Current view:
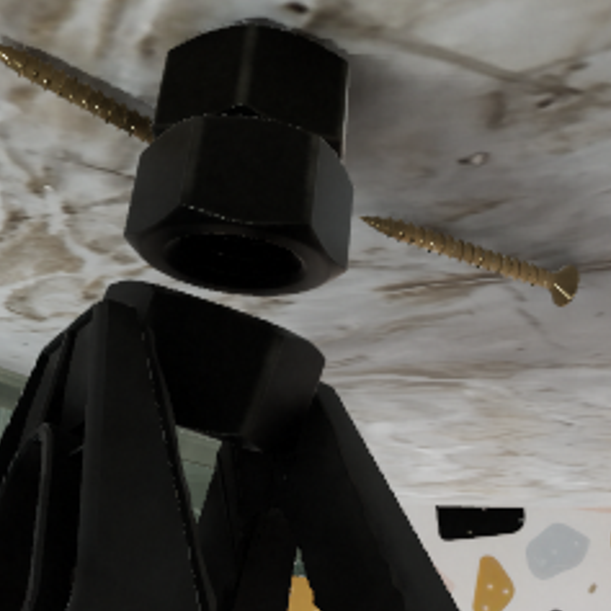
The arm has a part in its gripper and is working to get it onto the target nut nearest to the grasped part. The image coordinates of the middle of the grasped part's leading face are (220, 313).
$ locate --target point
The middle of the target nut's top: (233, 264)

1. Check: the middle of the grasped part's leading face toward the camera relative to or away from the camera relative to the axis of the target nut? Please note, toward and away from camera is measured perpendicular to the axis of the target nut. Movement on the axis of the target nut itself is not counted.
Away
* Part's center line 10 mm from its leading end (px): (187, 404)
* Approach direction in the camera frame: [0.16, -0.87, 0.46]
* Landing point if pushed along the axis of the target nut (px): (227, 268)
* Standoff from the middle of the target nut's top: 5 mm
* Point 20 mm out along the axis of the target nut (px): (204, 454)
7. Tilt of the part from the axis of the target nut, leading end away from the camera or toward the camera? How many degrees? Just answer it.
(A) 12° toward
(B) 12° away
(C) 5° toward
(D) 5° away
A
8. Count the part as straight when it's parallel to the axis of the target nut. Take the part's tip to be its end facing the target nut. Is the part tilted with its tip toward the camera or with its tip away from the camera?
It's tilted 12° with its tip toward the camera.
